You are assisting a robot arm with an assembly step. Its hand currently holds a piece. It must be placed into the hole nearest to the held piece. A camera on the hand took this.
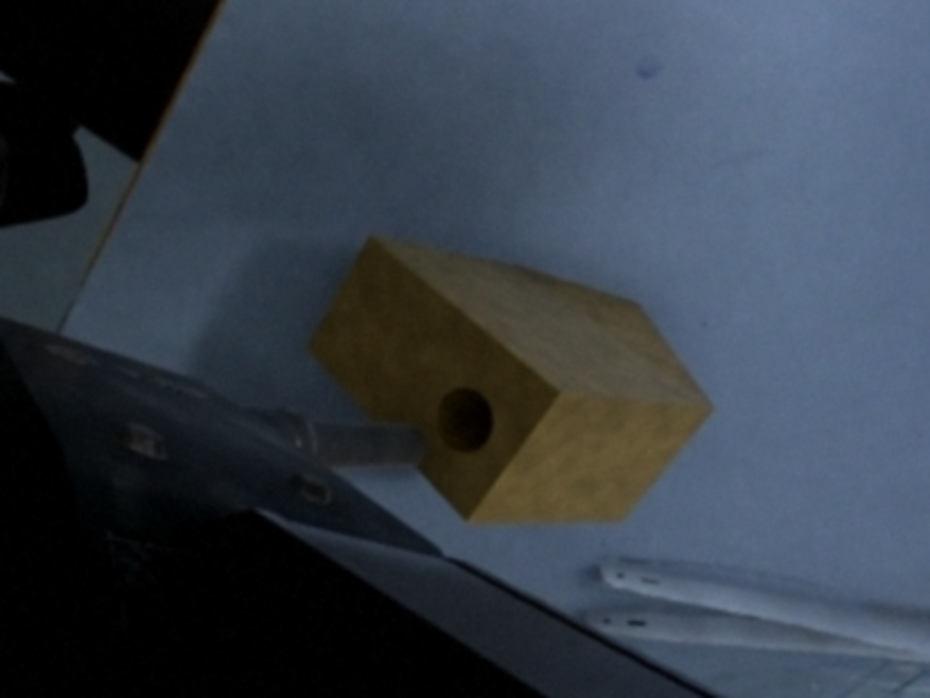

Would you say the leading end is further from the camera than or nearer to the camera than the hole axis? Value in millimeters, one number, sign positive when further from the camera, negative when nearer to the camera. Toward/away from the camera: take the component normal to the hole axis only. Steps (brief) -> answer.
Leading end at (411, 445), hole at (464, 420)
Gap along the axis ≈ 13.8 mm
Pushed straight in, it lands at (467, 448)
Its miss has a component of 3.5 px nearer to the camera
Scale that way ≈ 5.18 px/mm
Offset = 3.5 / 5.18 = 0.7 mm
Answer: -0.7
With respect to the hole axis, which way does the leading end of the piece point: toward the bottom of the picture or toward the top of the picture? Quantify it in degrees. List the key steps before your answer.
Leading end at (411, 445)
20 mm back along its center line: (334, 445)
If it were straight, that would be at (319, 440)
The difference has a component of 3.0 px toward the bottom of the picture
At about 6.94 px/mm, that's 3.0 / 6.94 = 0.4 mm
Its rear end leans asin(0.4 / 20) = 1° that way, so its leading end points toward the top of the picture
Answer: 1° up
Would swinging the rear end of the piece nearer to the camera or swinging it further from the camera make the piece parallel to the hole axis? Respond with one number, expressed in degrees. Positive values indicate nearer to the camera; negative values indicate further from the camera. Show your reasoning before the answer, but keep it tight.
If it were straight, the piece would be seen about 40° from end-on
It's seen about 32° from end-on
Its rear end leans 40 - 32 = 8° nearer to the camera, so its leading end points further from the camera
Answer: -8
